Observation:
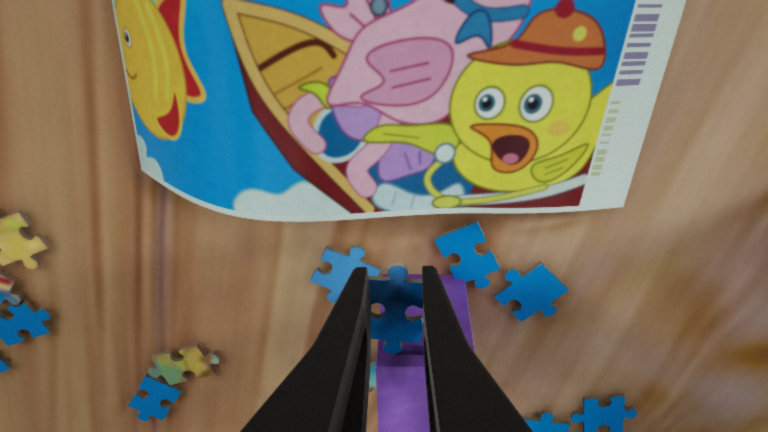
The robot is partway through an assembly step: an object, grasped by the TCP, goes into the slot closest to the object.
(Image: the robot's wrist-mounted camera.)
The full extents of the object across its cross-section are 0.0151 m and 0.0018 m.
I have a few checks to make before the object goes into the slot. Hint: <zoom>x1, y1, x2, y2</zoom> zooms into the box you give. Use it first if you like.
<zoom>240, 180, 490, 430</zoom>
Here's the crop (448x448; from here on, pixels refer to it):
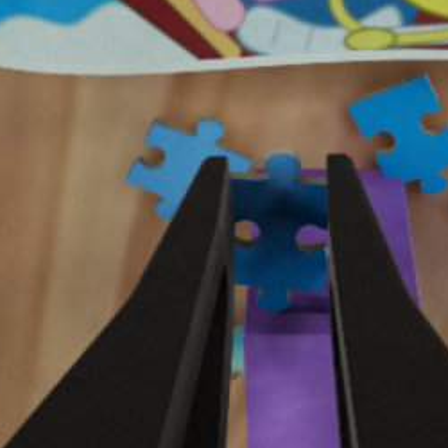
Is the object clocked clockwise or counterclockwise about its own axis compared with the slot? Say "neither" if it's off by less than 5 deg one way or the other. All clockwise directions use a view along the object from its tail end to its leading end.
neither
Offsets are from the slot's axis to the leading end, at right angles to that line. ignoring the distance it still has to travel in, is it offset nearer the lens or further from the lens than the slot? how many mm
nearer the lens, 3 mm
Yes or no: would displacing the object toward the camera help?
No
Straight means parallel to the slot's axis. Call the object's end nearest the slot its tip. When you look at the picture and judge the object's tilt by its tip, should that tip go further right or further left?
The tip should go further right.
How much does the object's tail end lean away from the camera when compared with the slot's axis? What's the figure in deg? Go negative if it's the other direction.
-1
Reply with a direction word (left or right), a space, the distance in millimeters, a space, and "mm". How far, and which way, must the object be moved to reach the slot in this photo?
right 10 mm
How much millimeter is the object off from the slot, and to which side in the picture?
10 mm to the left
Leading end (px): [273, 307]
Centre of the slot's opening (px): [333, 304]
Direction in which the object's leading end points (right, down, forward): [-0.04, 0.86, 0.51]
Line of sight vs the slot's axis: 47 deg
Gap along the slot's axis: 2 mm
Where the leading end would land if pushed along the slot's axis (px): [273, 316]
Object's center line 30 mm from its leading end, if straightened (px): [269, 148]
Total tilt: 4 deg
